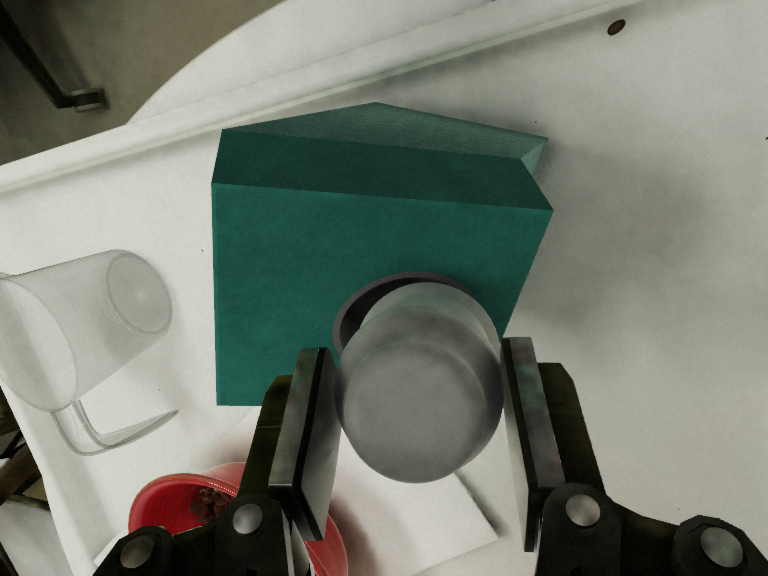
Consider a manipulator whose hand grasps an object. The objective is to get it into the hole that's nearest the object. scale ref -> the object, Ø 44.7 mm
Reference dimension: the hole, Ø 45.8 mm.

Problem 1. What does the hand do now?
Swing the object's tail end 5 degrees right and 38 degrees to the far side, pivoting on its leading end. Shift the object 4.6 mm left and 4.5 mm to the far side. Then push it straight in.
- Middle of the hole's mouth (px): (407, 330)
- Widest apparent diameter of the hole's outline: 135 px
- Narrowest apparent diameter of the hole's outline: 96 px
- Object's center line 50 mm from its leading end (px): (417, 392)
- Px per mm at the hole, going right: 2.9
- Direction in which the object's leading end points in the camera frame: [0.12, -0.06, 0.99]
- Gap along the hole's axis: 16.6 mm
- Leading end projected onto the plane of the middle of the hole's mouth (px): (418, 317)
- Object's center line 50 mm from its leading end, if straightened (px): (463, 500)
